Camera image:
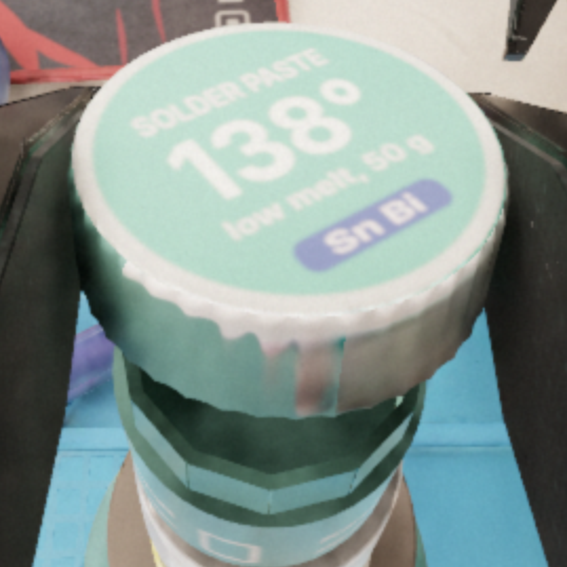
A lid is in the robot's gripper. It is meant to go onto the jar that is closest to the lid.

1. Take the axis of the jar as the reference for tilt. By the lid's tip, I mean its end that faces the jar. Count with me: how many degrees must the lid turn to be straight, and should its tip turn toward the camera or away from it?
15 degrees, away from the camera.

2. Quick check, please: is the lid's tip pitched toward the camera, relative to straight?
Yes

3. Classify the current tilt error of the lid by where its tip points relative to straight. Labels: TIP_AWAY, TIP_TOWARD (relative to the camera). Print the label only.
TIP_TOWARD

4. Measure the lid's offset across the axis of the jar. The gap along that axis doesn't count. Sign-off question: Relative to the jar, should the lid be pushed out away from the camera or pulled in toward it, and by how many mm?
In toward the camera, 1.7 mm

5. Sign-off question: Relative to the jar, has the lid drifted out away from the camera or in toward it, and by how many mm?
Out away from the camera, 1.7 mm

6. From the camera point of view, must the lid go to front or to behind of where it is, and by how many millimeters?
To front, 1.7 mm
